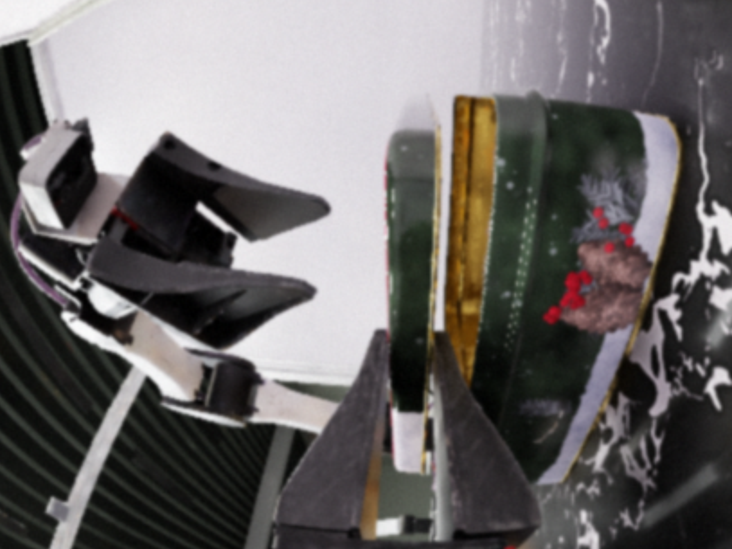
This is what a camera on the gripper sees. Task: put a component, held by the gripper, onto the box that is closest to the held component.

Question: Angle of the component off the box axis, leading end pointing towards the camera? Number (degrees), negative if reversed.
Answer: 0
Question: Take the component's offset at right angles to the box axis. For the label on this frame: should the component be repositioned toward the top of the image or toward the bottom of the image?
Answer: Top
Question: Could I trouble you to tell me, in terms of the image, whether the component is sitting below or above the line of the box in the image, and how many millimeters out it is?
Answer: Below, 2.4 mm
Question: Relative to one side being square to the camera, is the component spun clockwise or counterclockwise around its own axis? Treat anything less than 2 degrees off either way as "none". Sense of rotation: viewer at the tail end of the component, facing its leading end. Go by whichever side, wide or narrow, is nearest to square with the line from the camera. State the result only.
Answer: Clockwise
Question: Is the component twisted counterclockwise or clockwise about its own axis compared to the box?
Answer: Clockwise
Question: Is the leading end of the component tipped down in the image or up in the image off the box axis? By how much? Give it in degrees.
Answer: 1 degree up
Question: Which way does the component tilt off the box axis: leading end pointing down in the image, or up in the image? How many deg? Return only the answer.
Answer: 1 degree up
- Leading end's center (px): (430, 263)
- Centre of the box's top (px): (457, 259)
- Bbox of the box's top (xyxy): [443, 87, 502, 496]
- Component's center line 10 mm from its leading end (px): (412, 262)
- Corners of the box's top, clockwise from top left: (453, 91), (502, 87), (450, 496), (443, 309)
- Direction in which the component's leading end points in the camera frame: [1.00, 0.02, -0.04]
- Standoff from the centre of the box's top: 13.8 mm
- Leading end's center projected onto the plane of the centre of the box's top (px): (455, 263)
